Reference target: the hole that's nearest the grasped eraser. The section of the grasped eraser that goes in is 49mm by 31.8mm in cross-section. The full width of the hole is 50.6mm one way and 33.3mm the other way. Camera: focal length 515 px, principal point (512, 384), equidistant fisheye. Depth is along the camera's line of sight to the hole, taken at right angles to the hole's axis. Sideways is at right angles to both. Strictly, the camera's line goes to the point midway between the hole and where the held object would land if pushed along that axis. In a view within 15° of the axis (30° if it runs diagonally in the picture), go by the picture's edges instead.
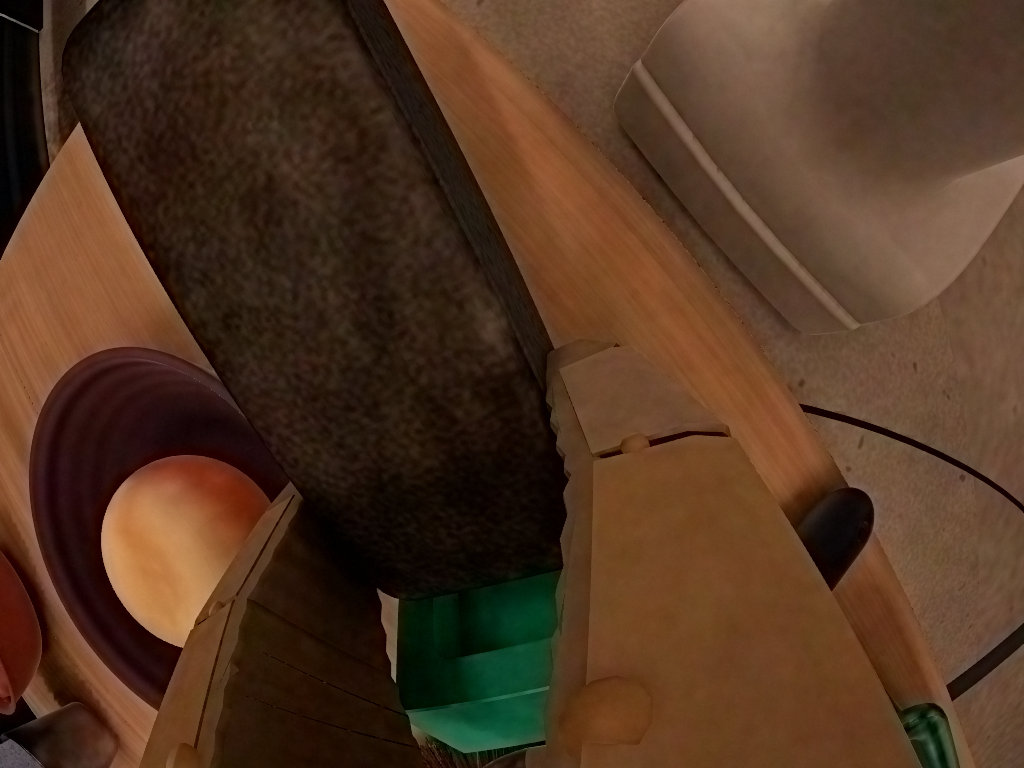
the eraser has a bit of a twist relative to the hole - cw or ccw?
cw
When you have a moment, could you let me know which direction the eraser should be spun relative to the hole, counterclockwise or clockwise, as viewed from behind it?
Counterclockwise
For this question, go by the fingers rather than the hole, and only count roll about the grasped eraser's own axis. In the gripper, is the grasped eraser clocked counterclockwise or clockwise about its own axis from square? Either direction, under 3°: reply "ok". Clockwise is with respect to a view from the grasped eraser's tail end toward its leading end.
Clockwise
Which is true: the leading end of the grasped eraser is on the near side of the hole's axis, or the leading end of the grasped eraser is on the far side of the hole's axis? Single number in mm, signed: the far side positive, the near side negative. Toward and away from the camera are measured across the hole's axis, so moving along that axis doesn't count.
1.5
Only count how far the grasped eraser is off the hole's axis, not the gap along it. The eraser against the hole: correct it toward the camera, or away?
toward the camera
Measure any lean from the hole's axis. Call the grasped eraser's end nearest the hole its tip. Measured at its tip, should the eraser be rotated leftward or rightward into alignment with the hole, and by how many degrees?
Leftward, 2°
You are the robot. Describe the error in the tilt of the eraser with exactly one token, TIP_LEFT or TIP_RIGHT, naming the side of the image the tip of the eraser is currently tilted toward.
TIP_RIGHT
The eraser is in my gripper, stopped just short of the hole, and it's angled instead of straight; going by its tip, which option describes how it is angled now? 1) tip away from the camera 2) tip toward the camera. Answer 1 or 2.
2
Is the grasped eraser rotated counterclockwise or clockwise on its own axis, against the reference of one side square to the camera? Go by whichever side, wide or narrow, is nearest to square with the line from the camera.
Clockwise
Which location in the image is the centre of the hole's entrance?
(528, 581)
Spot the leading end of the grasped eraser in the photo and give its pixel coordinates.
(500, 533)
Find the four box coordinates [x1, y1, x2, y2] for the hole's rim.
[432, 501, 646, 661]
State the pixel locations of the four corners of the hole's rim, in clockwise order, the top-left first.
(432, 552), (612, 501), (646, 610), (433, 661)
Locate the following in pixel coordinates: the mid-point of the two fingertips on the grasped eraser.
(442, 432)
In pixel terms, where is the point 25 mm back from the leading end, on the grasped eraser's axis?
(446, 448)
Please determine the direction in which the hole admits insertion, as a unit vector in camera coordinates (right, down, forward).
[0.31, 0.76, 0.57]
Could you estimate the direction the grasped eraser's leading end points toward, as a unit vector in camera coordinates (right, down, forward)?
[0.40, 0.81, 0.43]
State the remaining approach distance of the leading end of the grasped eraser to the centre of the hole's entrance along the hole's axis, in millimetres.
19.0 mm
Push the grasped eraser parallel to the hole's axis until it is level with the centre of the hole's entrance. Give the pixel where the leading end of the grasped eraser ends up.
(525, 576)
